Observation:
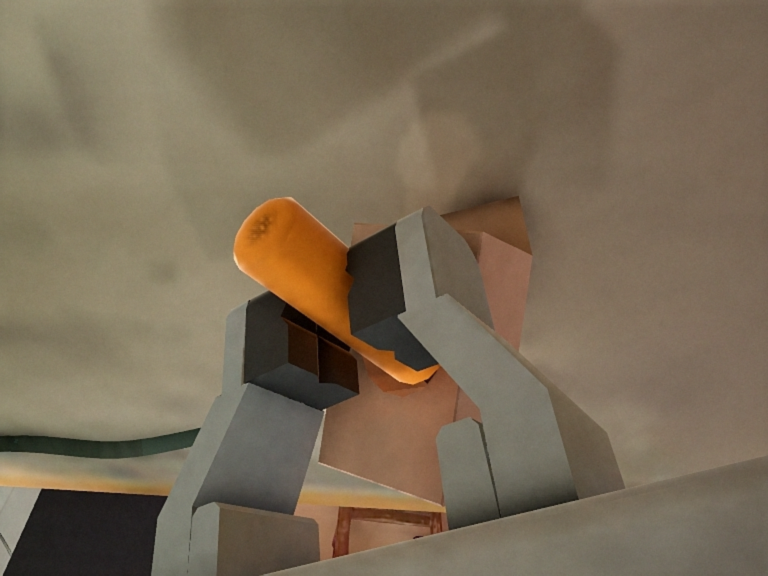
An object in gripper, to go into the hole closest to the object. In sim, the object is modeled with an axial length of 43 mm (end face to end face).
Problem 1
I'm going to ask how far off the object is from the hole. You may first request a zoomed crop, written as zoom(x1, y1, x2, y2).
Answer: zoom(190, 186, 580, 576)
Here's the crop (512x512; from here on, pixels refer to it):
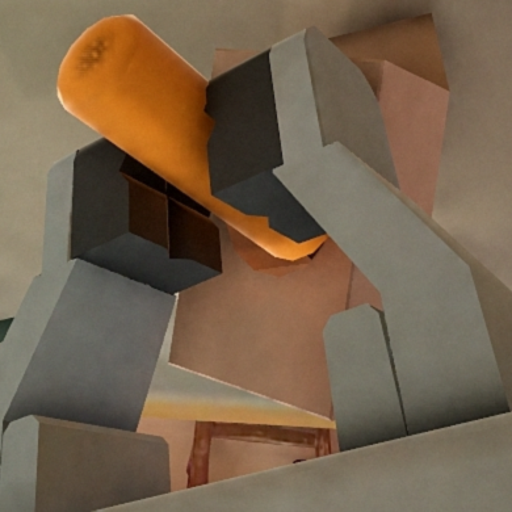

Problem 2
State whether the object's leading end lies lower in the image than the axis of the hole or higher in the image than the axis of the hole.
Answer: lower

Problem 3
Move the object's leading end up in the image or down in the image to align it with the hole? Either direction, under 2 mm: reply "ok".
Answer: ok

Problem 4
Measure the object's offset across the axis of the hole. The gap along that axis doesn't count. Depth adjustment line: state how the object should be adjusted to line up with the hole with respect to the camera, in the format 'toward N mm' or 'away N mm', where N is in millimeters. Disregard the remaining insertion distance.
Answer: away 6.2 mm

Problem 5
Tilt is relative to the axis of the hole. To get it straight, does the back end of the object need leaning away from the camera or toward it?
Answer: Toward the camera

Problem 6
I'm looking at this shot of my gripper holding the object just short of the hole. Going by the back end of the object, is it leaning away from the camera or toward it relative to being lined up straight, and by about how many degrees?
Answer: Away from the camera, 9°

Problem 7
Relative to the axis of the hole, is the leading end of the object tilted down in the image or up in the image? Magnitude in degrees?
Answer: down, 26°

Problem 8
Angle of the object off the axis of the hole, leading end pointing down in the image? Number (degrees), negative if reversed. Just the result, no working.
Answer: 26
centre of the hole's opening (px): [275, 216]
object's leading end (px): [304, 222]
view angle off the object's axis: 43°
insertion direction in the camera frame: [0.51, 0.09, 0.86]
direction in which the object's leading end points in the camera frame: [0.58, 0.50, 0.64]
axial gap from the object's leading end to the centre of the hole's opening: 2.5 mm
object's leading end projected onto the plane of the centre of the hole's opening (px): [311, 222]
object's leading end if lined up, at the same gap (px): [267, 217]
